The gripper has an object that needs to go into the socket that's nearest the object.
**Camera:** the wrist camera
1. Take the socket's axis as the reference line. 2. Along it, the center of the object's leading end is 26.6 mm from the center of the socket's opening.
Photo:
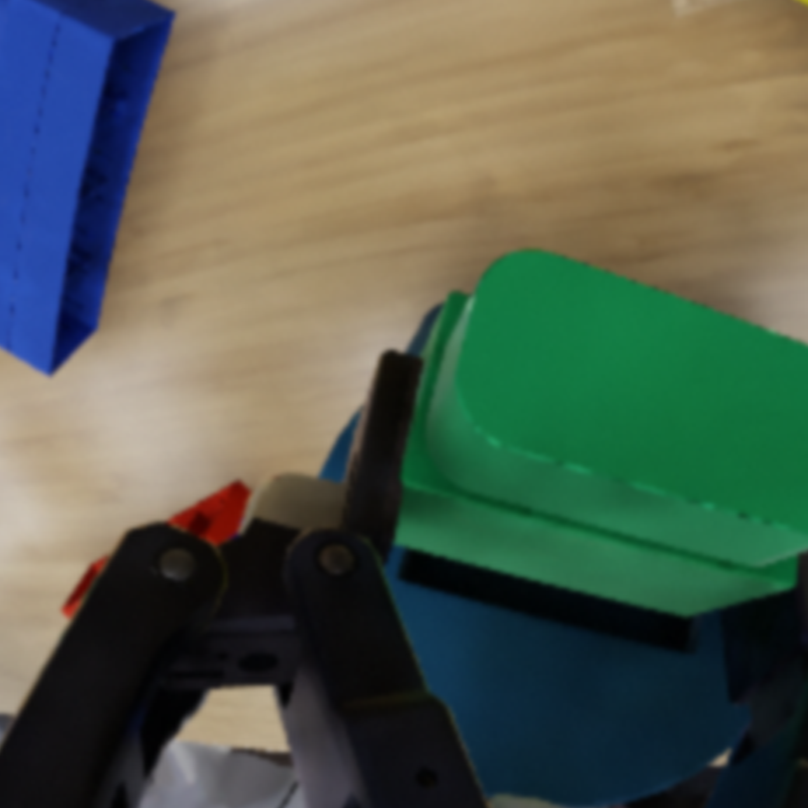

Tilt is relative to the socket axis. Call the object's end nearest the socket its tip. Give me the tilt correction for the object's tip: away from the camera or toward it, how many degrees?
Toward the camera, 2.6°
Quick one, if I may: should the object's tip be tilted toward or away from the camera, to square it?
Toward
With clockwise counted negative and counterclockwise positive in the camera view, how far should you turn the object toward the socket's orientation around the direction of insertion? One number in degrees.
-3.7°
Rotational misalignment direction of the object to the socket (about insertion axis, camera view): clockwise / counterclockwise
counterclockwise
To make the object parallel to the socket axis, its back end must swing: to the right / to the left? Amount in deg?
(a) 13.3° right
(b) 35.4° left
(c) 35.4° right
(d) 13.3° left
d
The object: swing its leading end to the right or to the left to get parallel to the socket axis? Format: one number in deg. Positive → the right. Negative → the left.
13.3
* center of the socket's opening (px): (564, 545)
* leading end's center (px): (551, 500)
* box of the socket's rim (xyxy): [395, 438, 721, 655]
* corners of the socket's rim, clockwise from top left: (439, 438), (721, 511), (695, 655), (395, 579)
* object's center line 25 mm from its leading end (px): (599, 464)
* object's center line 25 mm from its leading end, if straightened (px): (567, 445)
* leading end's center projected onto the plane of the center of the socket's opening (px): (538, 544)
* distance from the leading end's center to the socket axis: 5.6 mm
